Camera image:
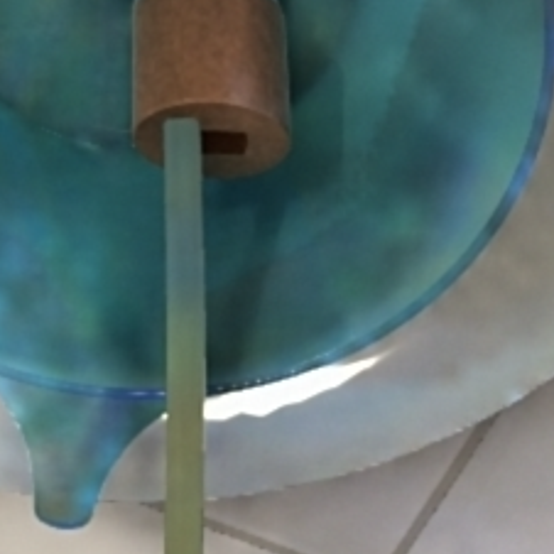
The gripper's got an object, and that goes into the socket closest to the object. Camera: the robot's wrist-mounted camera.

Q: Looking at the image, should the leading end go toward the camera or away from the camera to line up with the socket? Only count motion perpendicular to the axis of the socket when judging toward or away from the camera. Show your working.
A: Leading end at (181, 120), socket at (211, 142)
Gap along the axis ≈ 0.7 mm
Pushed straight in, it lands at (181, 116)
Its miss has a component of 25.0 px toward the camera
Scale that way ≈ 3.76 px/mm
Offset = 25.0 / 3.76 = 6.6 mm
So: away
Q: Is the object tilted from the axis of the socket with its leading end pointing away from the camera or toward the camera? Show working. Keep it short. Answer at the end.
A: If it were straight, the object would be seen about 58° from end-on
It's seen about 65° from end-on
Its back end leans 65 - 58 = 7° away from the camera, so its leading end points toward the camera
So: toward
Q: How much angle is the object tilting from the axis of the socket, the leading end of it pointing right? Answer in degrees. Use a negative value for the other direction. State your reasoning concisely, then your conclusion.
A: Leading end at (181, 120)
50 mm back along its center line: (183, 490)
If it were straight, that would be at (176, 480)
The difference has a component of 6.4 px right
At about 8.26 px/mm, that's 6.4 / 8.26 = 0.8 mm
Its back end leans asin(0.8 / 50) = 1° that way, so its leading end points left
So: -1
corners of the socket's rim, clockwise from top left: (175, 129), (248, 132), (246, 155), (176, 152)
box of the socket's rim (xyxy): [175, 129, 248, 155]
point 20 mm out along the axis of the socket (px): (212, 271)
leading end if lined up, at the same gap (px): (211, 146)
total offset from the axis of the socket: 7.7 mm
